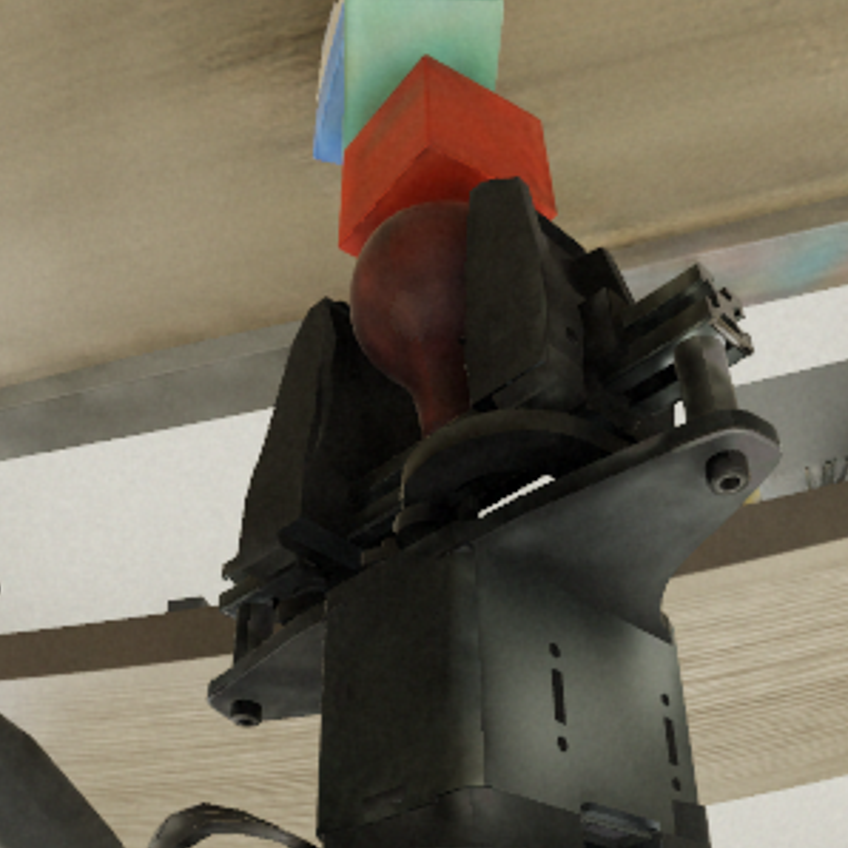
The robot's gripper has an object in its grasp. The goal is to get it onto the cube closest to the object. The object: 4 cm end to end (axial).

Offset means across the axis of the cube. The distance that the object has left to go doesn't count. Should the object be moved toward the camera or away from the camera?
toward the camera

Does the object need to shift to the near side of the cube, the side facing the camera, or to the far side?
near

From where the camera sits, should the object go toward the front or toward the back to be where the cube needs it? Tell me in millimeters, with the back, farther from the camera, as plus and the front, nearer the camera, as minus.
-1.7 mm
